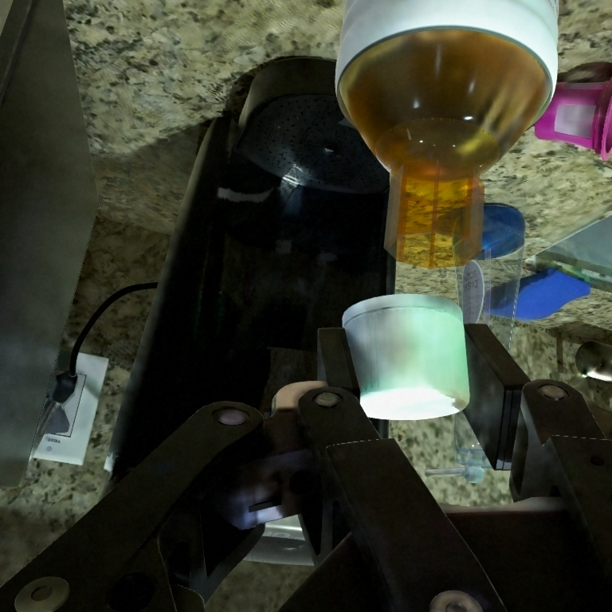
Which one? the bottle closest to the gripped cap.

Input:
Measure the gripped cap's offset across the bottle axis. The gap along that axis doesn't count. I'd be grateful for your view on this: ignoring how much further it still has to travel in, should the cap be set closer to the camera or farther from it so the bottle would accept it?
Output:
farther

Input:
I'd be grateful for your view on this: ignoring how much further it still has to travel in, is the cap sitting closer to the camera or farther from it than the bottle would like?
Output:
closer

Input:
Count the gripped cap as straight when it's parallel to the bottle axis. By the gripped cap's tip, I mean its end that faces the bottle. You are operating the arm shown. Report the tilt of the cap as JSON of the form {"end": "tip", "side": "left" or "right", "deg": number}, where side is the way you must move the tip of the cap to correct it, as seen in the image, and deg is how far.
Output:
{"end": "tip", "side": "right", "deg": 7}

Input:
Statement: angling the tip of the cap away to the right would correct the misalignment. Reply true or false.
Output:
true

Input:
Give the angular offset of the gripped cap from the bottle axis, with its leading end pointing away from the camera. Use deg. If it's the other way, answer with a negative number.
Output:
4
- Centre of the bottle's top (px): (431, 250)
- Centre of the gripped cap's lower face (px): (401, 316)
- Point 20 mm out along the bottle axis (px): (426, 317)
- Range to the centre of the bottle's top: 17.9 cm
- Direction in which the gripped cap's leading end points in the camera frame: [0.02, -0.92, 0.39]
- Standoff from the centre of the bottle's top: 21 mm
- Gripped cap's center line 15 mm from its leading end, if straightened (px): (396, 371)
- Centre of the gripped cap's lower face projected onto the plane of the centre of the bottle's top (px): (407, 244)
